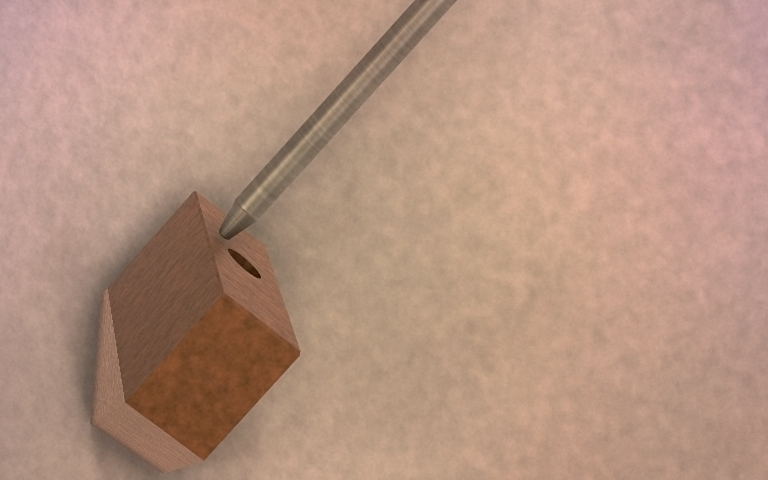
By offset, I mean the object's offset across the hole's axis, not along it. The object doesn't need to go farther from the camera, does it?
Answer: No, it doesn't.
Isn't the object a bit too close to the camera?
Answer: No
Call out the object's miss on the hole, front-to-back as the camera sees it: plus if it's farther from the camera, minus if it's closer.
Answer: +2 mm
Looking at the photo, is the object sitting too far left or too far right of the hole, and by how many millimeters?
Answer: Too far left, 7 mm
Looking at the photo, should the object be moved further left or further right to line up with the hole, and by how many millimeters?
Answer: Further right, 7 mm
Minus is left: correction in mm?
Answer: 7 mm
